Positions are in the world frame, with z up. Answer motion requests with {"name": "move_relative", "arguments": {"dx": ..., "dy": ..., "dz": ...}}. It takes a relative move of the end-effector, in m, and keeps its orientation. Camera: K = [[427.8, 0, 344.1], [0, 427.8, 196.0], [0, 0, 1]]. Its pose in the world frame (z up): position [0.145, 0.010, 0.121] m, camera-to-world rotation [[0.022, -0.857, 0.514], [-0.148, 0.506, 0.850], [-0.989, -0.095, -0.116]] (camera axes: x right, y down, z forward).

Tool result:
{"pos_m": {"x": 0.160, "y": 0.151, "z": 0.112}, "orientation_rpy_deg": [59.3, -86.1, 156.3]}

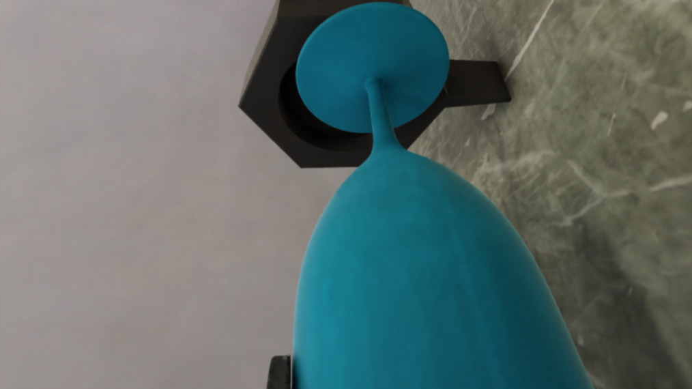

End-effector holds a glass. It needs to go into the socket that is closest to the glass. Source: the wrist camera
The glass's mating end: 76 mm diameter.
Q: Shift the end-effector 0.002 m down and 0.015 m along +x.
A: {"name": "move_relative", "arguments": {"dx": 0.015, "dy": 0.000, "dz": -0.002}}

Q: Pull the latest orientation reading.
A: [59.3, -86.1, 156.3]
